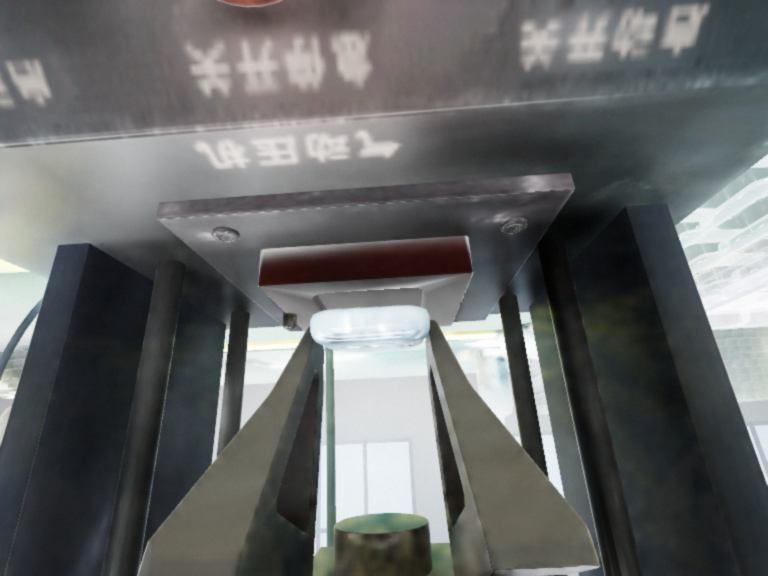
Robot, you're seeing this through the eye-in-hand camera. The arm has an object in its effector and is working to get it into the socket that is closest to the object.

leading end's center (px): (372, 317)
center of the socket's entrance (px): (372, 310)
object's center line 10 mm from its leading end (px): (373, 345)
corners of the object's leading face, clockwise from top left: (305, 309), (429, 302), (421, 324), (330, 328)
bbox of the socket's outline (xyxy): [307, 286, 428, 327]
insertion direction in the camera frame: [-0.04, -0.93, 0.35]
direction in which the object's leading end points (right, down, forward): [-0.05, -0.97, 0.24]
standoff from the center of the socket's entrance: 14 mm
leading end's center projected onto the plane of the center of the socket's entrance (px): (371, 283)

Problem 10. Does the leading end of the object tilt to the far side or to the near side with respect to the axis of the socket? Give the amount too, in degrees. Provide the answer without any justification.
7° to the near side

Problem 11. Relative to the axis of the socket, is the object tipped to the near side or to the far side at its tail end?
far side

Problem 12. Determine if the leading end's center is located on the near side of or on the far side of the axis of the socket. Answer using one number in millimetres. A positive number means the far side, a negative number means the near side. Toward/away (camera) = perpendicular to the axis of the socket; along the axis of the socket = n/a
-34

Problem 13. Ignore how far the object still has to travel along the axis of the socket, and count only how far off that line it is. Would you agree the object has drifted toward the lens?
Yes

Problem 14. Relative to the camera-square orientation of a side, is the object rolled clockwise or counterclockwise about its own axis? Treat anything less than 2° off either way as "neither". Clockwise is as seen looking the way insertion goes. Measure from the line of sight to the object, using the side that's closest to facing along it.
counterclockwise
